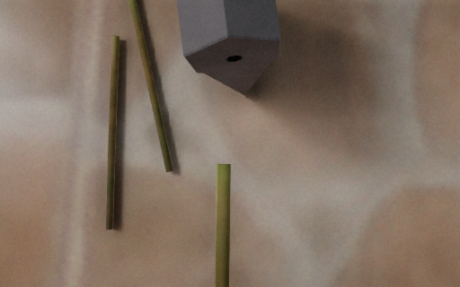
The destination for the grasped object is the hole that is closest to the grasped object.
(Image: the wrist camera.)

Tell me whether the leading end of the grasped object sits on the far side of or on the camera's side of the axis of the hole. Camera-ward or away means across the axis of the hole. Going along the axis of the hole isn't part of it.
Camera's side
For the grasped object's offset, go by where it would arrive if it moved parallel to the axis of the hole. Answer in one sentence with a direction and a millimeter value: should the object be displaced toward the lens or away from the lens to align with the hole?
It should be displaced 5.0 mm away from the lens.
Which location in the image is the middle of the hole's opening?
(234, 58)
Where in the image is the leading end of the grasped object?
(223, 164)
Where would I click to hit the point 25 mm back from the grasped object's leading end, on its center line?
(222, 258)
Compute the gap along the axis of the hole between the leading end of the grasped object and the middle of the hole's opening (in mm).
30.5 mm
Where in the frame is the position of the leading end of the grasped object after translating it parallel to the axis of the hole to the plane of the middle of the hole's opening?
(210, 55)
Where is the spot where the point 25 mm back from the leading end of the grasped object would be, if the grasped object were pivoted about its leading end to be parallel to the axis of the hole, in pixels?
(235, 257)
